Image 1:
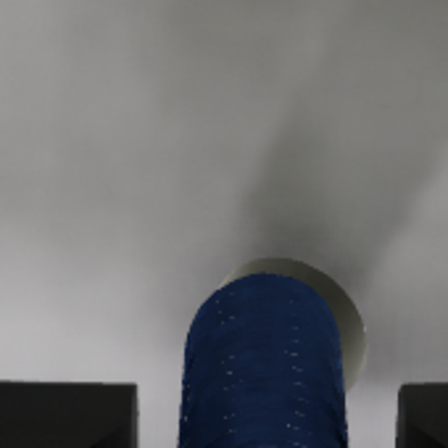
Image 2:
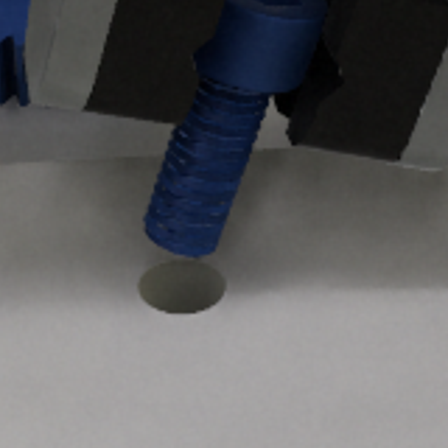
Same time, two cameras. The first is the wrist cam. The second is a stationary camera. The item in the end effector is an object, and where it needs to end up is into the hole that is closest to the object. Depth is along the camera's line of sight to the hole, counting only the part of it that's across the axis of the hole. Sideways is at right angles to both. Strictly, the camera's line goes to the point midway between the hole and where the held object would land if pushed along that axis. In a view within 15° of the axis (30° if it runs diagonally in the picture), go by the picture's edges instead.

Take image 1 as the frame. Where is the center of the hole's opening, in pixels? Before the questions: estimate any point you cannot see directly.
[287, 334]
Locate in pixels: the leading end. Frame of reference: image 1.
[262, 343]
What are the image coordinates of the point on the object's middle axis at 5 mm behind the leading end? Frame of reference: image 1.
[263, 395]
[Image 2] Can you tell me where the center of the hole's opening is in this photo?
[182, 284]
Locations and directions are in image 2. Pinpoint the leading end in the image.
[179, 235]
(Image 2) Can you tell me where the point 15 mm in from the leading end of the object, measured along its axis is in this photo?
[223, 107]
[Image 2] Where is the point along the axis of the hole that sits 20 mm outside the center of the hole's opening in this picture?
[182, 127]
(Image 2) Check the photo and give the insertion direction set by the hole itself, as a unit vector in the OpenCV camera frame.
[0.11, 0.72, 0.68]
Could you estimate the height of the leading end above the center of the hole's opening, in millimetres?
4.6 mm
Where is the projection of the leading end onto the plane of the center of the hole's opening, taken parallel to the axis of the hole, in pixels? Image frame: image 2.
[179, 268]
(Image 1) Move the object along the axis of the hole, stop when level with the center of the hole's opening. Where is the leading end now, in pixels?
[287, 292]
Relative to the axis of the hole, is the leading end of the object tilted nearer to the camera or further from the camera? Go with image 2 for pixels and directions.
Nearer
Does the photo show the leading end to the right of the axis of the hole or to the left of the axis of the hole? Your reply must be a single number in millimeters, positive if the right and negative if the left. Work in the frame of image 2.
-0.2
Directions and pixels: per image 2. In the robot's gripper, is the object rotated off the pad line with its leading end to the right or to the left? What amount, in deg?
Left, 1 degree
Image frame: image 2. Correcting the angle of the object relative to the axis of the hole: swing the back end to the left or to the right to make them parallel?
Left
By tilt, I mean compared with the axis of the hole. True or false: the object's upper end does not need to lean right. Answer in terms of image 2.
true
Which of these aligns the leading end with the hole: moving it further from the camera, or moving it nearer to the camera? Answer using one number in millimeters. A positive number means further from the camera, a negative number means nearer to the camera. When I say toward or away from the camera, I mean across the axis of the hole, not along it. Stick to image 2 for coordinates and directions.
-2.6
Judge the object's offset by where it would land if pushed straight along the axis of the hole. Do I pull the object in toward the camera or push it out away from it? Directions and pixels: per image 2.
Pull it in toward the camera, 2.6 mm.
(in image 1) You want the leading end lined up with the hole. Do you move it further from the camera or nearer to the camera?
Further
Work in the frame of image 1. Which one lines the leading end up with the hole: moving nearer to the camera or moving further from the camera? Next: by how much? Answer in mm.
Further, 2.4 mm
